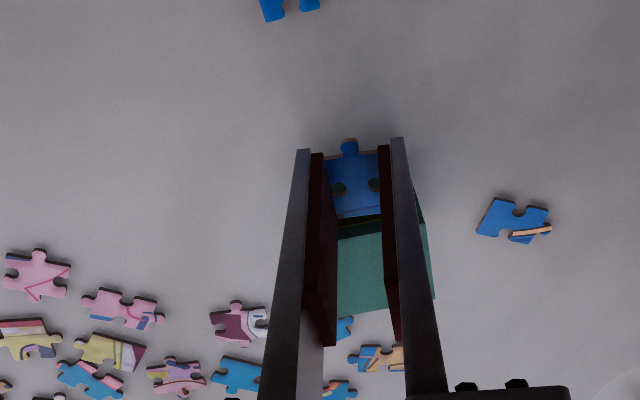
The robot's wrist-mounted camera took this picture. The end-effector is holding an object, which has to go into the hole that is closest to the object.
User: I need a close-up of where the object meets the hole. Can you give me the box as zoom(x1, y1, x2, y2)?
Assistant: zoom(270, 100, 480, 310)
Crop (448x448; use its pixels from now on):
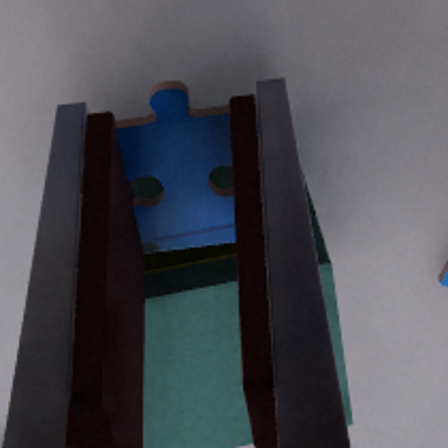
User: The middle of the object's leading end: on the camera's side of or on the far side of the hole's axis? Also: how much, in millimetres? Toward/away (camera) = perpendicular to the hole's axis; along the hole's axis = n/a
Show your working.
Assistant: Leading end at [198, 242], hole at [194, 250]
Gap along the axis ≈ 4.8 mm
Pushed straight in, it lands at [204, 271]
Its miss has a component of 23.2 px towards the camera
Scale that way ≈ 5.0 px/mm
Offset = 23.2 / 5.0 = 4.6 mm
Answer: camera's side, 4.6 mm
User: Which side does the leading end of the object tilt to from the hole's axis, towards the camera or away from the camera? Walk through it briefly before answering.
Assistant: Leading end at [198, 242]
20 mm back along its center line: [173, 118]
If it were straight, that would be at [171, 111]
The difference has a component of 6.9 px towards the camera
At about 4.8 px/mm, that's 6.9 / 4.8 = 1.4 mm
Its tail end leans asin(1.4 / 20) = 4° that way, so its leading end points away from the camera
Answer: away
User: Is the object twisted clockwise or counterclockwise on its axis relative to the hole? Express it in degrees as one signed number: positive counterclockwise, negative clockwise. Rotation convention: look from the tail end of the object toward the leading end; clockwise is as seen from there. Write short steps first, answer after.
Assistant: Across its leading end, its midline runs from [139, 250] to [257, 235]
Matched to the hole, that would run from [139, 254] to [257, 231]
So it's rolled about 6° clockwise
Answer: -6
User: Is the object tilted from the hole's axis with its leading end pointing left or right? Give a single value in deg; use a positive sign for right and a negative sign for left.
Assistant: 0
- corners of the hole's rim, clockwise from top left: [124, 252], [260, 225], [265, 247], [127, 274]
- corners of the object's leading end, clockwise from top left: [139, 246], [257, 230], [258, 239], [139, 254]
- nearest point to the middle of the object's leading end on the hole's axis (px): [188, 221]
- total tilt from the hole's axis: 4 degrees
